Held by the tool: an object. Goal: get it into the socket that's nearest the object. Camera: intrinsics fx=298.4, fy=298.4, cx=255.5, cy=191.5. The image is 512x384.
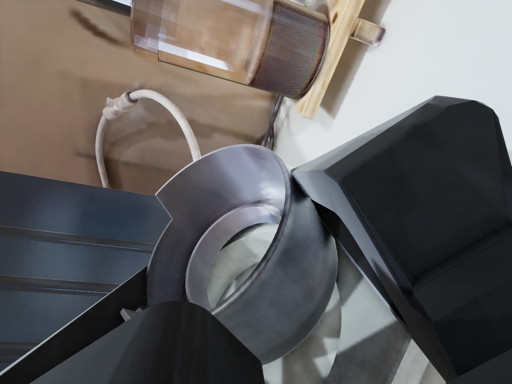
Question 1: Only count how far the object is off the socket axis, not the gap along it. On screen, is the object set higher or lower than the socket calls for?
higher
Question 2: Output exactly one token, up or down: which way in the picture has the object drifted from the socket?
up
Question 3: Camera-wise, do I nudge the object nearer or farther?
nearer
